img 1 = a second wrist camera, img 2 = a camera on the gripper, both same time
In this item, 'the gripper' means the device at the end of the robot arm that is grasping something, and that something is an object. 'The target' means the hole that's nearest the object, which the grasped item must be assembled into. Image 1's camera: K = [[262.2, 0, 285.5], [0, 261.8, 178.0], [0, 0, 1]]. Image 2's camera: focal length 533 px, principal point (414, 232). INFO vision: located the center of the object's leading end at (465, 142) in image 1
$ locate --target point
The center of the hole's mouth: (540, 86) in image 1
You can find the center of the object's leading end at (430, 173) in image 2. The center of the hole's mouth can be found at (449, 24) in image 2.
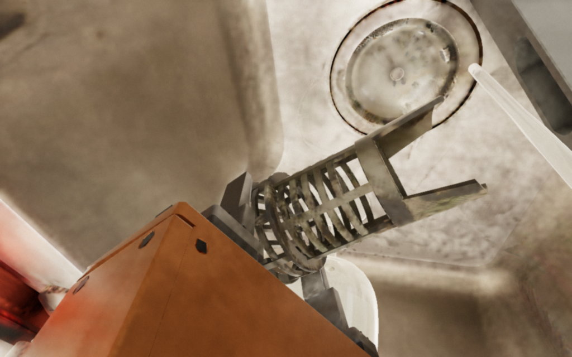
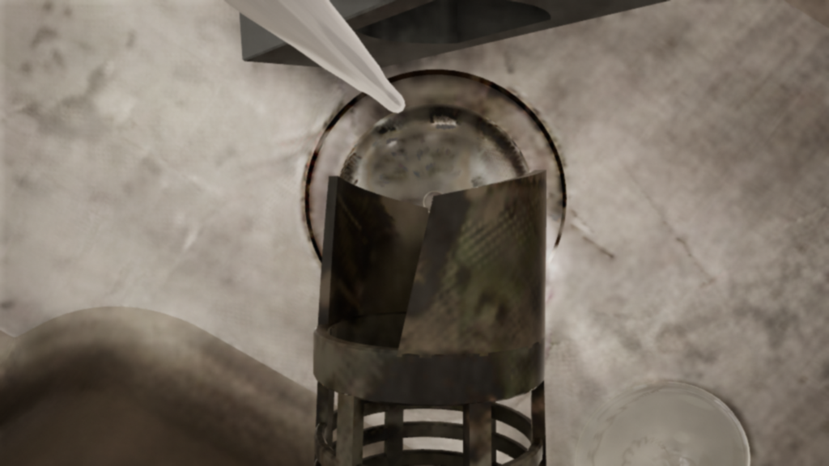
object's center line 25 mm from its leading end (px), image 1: (413, 166)
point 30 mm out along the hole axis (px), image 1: (471, 115)
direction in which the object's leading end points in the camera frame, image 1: [0.81, -0.44, -0.40]
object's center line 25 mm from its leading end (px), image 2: (429, 281)
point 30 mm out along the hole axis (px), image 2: (450, 137)

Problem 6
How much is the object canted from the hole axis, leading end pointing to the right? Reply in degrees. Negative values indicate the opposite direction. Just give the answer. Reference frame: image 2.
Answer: 1

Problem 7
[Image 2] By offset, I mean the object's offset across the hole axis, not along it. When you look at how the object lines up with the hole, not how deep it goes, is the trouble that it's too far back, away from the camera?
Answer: No

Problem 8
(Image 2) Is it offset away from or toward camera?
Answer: Toward

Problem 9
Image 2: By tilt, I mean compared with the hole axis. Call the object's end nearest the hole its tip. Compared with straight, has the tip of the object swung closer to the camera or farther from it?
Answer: farther

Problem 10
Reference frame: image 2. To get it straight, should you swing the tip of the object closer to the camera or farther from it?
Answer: closer
